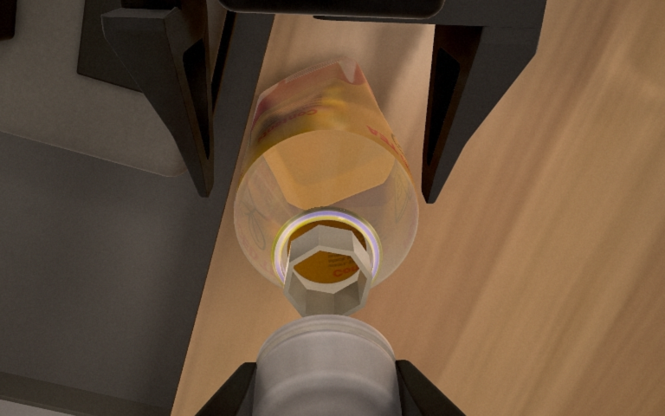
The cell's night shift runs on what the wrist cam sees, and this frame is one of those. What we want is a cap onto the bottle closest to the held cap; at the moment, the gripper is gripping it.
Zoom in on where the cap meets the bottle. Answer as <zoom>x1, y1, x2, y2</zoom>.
<zoom>170, 116, 470, 416</zoom>
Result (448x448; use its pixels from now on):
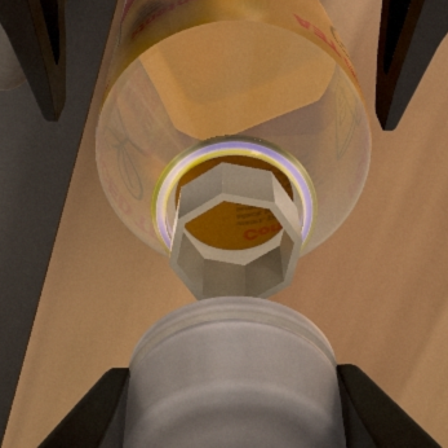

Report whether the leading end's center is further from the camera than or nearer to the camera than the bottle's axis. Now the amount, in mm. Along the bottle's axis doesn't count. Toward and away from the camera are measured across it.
2.3 mm further

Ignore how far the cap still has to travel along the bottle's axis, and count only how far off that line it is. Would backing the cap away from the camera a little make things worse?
Yes

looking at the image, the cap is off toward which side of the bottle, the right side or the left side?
the left side

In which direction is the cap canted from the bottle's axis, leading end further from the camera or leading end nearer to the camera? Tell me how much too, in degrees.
5 degrees nearer

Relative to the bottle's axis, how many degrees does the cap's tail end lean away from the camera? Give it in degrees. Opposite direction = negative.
5

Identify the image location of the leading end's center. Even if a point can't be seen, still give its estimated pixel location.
(232, 378)

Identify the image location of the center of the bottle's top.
(235, 253)

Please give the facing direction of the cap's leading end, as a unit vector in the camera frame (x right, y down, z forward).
[-0.03, -0.48, 0.88]

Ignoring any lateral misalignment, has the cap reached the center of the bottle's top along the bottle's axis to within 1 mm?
No

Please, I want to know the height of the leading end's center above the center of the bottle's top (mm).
30.0

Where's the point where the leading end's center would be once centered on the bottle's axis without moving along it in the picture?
(237, 365)

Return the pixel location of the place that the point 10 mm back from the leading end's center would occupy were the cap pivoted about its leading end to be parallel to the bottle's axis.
(233, 429)

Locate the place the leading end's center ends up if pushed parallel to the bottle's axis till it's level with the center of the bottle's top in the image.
(231, 264)
